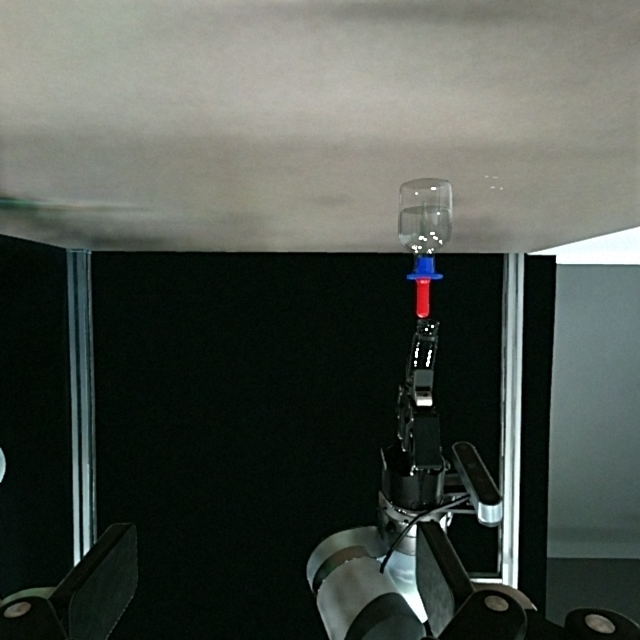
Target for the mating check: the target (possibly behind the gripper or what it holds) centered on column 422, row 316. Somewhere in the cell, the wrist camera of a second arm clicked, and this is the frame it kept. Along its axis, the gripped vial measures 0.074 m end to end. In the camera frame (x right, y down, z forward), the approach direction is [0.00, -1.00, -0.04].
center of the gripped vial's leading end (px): [428, 321]
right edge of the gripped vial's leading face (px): [439, 322]
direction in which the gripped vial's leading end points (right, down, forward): [0.08, -0.95, -0.31]
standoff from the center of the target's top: 0.0047 m
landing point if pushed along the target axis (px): [428, 317]
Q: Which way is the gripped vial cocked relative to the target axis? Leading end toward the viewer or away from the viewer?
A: toward
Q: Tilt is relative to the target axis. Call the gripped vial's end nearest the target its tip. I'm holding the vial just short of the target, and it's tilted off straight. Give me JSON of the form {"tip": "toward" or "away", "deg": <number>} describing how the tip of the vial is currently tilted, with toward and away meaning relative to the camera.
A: {"tip": "toward", "deg": 14}
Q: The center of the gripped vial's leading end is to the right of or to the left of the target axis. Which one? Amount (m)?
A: right, 0.0061 m
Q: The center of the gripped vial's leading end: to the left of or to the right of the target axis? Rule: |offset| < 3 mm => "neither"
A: right
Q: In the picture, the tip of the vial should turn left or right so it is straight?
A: left
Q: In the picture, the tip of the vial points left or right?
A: right
